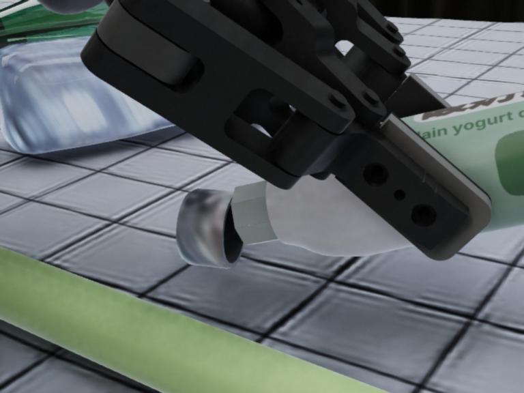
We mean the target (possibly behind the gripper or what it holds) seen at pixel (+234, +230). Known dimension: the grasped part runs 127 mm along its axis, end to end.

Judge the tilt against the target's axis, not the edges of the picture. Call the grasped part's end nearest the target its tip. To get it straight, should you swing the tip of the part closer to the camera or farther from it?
closer
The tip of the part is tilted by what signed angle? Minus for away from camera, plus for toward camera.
-7°
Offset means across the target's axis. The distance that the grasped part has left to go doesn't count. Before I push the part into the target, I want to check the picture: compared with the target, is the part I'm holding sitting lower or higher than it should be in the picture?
higher
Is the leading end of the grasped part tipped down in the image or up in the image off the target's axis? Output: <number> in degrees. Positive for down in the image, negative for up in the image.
+15
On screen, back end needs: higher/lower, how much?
Lower, 15°
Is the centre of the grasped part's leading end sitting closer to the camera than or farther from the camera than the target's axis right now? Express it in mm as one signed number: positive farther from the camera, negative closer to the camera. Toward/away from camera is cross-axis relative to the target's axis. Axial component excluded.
-2.9
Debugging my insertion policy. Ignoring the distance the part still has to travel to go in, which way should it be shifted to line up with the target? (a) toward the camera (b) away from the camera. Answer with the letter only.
b
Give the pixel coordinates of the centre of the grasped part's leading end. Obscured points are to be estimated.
(244, 216)
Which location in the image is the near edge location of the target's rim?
(224, 229)
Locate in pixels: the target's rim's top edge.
(237, 197)
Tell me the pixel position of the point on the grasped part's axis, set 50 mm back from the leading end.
(396, 185)
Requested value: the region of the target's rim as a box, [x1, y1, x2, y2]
[223, 197, 244, 263]
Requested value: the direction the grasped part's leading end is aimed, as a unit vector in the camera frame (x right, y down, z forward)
[-0.91, 0.19, 0.36]
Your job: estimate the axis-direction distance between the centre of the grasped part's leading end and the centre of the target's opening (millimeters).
3.8 mm
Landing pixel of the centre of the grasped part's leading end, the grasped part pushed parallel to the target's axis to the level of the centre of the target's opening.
(233, 214)
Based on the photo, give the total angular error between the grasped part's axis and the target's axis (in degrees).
17°
